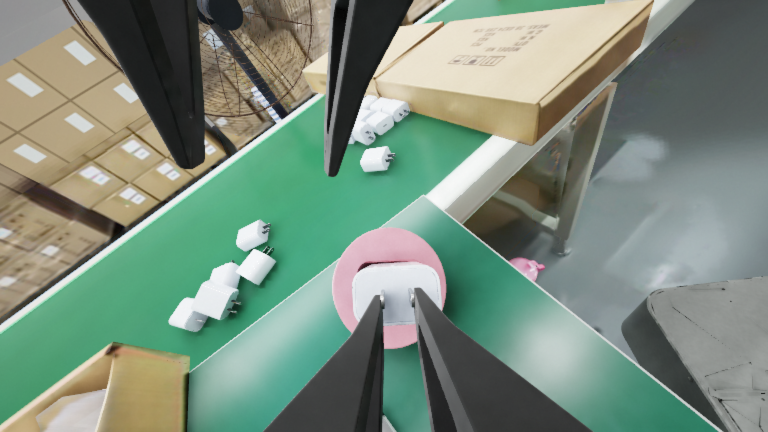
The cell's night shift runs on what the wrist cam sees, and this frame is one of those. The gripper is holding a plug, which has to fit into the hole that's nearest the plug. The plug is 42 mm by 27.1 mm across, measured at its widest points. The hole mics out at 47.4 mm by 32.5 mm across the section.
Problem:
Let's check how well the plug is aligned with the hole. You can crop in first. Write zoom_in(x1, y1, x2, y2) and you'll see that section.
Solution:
zoom_in(320, 190, 490, 360)
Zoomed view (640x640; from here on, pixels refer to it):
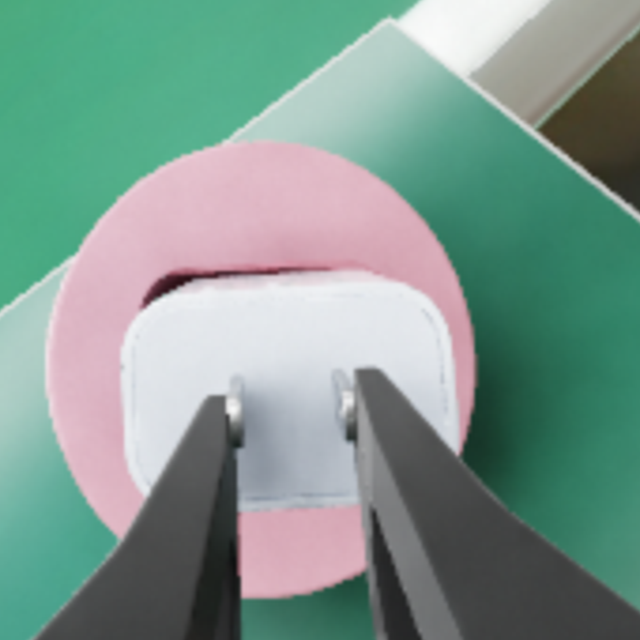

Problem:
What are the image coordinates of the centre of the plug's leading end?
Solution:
(283, 354)

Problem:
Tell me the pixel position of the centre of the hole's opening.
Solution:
(273, 355)

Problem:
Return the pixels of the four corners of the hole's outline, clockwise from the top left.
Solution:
(134, 270), (389, 255), (408, 439), (143, 467)

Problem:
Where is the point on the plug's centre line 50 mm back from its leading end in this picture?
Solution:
(290, 407)

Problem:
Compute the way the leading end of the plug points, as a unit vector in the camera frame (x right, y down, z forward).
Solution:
[0.03, 0.14, 0.99]

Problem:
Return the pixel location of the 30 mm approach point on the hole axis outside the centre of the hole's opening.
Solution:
(324, 357)

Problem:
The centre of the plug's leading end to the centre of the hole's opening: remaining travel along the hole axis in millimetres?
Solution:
Can't tell exactly when looking along the axis: roughly 0 to 10 mm. A side view would settle it.

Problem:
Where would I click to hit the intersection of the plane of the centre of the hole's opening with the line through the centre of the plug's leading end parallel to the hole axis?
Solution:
(273, 354)

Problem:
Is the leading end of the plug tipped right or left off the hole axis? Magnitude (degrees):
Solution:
Right, 14°

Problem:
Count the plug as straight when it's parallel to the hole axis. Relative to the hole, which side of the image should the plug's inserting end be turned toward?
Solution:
Left

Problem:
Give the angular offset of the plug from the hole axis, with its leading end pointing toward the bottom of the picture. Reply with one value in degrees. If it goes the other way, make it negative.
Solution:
-6

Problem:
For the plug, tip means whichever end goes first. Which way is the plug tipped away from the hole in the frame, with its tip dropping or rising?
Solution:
rising

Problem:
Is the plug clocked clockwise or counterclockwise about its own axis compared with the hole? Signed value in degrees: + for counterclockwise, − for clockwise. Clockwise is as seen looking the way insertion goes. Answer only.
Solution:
0

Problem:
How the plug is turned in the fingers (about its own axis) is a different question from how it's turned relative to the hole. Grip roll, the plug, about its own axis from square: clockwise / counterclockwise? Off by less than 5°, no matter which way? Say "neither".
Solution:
neither
